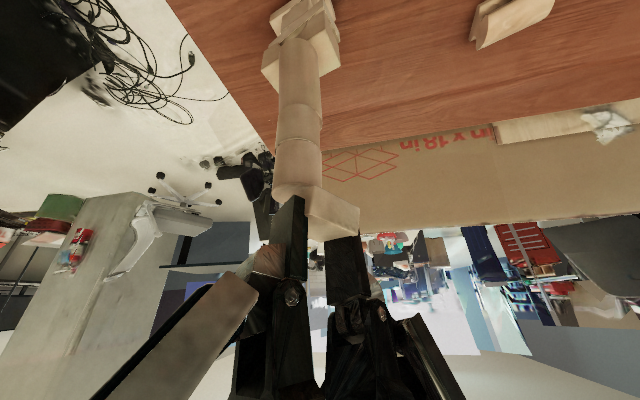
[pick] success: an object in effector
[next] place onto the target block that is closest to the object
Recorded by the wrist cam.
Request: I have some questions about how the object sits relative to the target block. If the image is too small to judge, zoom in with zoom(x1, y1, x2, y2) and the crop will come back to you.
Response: zoom(260, 100, 440, 280)
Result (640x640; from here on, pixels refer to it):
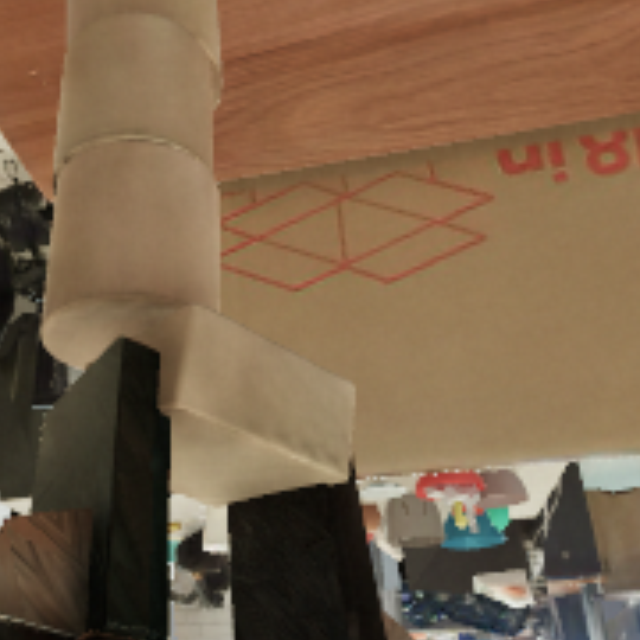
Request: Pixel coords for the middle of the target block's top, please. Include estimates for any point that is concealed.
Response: (131, 344)
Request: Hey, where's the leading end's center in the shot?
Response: (216, 372)
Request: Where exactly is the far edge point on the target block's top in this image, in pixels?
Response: (135, 381)
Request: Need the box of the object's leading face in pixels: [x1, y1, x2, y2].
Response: [84, 295, 358, 427]
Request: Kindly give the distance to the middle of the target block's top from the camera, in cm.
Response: 11.5 cm
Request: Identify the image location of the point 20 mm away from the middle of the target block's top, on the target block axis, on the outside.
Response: (127, 463)
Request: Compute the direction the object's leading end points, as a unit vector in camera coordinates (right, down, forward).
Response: [0.16, -0.87, 0.46]
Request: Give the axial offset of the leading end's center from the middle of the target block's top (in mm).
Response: 7.9
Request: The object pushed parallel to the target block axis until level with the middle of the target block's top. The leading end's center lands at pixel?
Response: (215, 326)
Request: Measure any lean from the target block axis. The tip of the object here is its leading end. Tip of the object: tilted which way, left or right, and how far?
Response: 10° to the right
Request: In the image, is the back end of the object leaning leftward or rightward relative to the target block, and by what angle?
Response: Leftward, 10°
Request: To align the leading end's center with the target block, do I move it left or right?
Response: left
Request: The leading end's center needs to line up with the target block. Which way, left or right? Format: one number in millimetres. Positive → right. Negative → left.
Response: -13.1
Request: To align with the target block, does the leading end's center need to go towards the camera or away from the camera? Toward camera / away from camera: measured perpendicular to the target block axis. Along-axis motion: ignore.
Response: away
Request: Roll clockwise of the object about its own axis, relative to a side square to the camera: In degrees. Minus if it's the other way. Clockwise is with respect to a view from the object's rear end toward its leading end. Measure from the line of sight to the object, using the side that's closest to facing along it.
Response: +33
